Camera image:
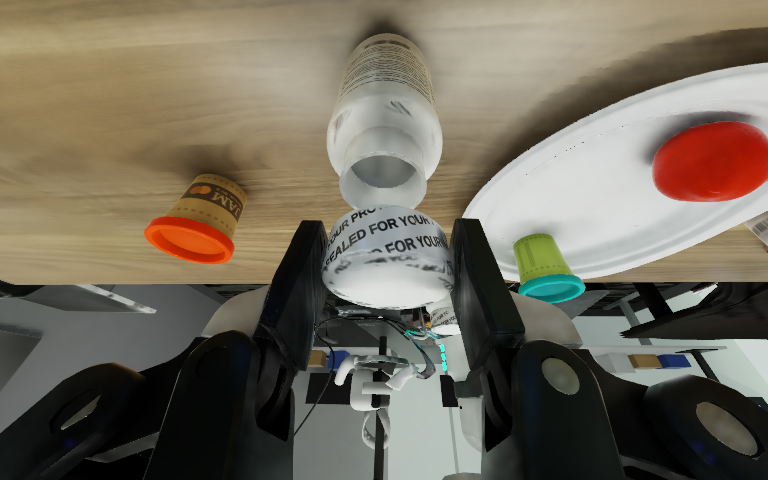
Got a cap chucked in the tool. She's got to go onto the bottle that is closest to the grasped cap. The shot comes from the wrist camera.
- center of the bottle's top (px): [382, 189]
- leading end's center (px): [388, 241]
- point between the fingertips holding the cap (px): [389, 240]
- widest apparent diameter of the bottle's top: 88 px
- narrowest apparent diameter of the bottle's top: 66 px
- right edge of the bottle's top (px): [426, 190]
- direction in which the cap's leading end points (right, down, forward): [0.04, -0.81, 0.59]
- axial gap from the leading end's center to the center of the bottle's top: 17 mm
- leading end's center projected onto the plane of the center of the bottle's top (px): [388, 203]
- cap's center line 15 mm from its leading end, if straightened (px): [387, 283]
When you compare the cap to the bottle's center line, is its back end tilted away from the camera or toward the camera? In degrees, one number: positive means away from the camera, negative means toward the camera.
-1
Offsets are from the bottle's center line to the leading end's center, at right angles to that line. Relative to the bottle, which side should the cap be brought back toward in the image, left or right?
Left
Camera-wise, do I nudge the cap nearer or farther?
nearer
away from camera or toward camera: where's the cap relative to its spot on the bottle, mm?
away from camera, 7 mm
